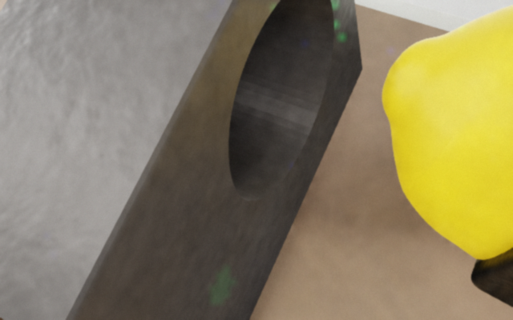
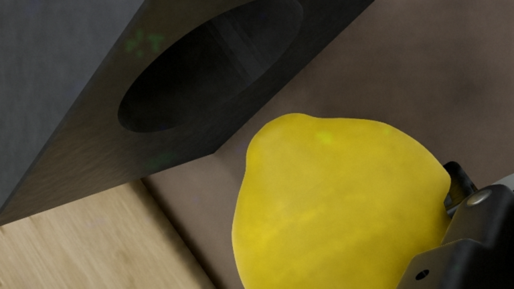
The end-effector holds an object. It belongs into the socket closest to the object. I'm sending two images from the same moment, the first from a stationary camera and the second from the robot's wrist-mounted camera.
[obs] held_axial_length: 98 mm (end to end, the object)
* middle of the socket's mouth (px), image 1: (287, 99)
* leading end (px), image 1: (390, 68)
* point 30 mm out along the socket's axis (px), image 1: (386, 132)
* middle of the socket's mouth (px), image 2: (215, 72)
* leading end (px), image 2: (267, 123)
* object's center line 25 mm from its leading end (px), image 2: (319, 198)
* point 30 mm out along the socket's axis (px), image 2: (269, 149)
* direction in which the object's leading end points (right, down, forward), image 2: [-0.57, -0.82, -0.06]
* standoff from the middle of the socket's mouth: 26.4 mm
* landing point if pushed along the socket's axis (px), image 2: (214, 47)
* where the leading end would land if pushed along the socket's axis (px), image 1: (297, 42)
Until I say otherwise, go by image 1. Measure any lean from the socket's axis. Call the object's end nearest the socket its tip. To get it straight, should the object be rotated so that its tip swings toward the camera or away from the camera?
Away from the camera
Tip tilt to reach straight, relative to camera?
8° away from the camera.
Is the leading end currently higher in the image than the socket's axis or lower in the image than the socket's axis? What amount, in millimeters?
16.2 mm higher
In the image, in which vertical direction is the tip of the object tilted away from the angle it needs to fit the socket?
Up
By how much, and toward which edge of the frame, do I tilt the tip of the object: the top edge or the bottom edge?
11° toward the bottom edge
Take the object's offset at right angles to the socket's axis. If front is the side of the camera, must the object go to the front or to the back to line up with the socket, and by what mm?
To the back, 6.3 mm.
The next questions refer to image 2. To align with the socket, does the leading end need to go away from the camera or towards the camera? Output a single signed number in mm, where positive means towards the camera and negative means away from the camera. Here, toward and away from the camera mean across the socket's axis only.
-16.9
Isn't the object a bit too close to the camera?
Yes
